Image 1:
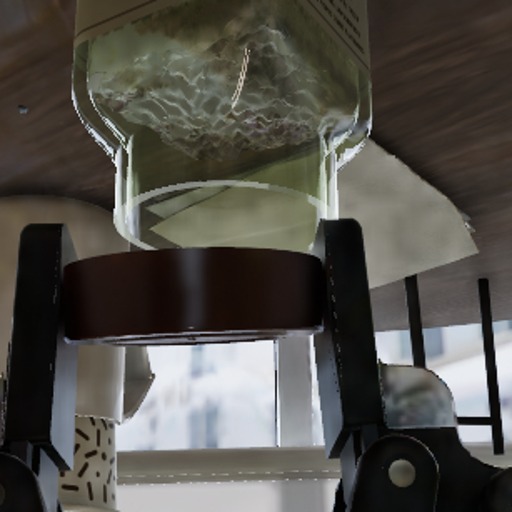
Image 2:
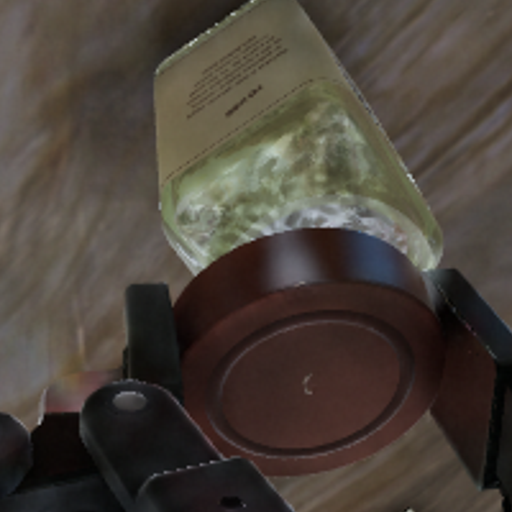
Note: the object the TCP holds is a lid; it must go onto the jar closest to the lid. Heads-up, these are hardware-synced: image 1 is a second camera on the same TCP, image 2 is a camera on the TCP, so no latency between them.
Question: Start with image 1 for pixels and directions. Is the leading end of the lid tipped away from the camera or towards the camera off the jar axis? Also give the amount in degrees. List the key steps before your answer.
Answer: If it were straight, the lid would be seen about 71° from end-on
It's seen about 82° from end-on
Its back end leans 82 - 71 = 11° away from the camera, so its leading end points towards the camera
Final answer: 11 degrees towards

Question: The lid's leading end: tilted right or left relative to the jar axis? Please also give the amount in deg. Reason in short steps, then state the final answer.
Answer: Leading end at (194, 267)
10 mm back along its center line: (196, 324)
If it were straight, that would be at (193, 322)
The difference has a component of 2.7 px right
At about 5.86 px/mm, that's 2.7 / 5.86 = 0.5 mm
Its back end leans asin(0.5 / 10) = 3° that way, so its leading end points left
Final answer: 3 degrees left

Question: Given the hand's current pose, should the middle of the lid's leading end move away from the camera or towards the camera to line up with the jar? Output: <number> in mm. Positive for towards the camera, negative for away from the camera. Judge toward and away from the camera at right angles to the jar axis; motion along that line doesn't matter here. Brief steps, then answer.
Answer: Image 1: leading end at (194, 267), jar at (227, 227)
Image 2: leading end at (297, 334), jar at (326, 296)
Let g be the gap along the axis, d the offset away from image 1's camera, and s the offset to the right in image 1
s ≈ -5.7 mm
In image 1 it looks 7.0 mm out along the axis: 0.93 g + 0.37 d + 0.01 s = 7.0
In image 2 it looks 4.5 mm out along the axis: 0.55 g + 0.79 d + 0.27 s = 4.5
Solving: g = 6.3 mm, d = 3.3 mm
Final answer: 3.3

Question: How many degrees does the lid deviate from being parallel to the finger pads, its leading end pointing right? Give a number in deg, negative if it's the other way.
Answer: 0
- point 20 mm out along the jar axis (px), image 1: (227, 339)
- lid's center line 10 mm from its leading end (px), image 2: (308, 378)
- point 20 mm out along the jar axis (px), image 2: (348, 364)
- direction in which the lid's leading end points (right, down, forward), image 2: [-0.05, -0.57, 0.82]
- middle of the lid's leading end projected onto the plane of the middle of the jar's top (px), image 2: (292, 314)
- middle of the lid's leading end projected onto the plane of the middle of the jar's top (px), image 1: (194, 233)
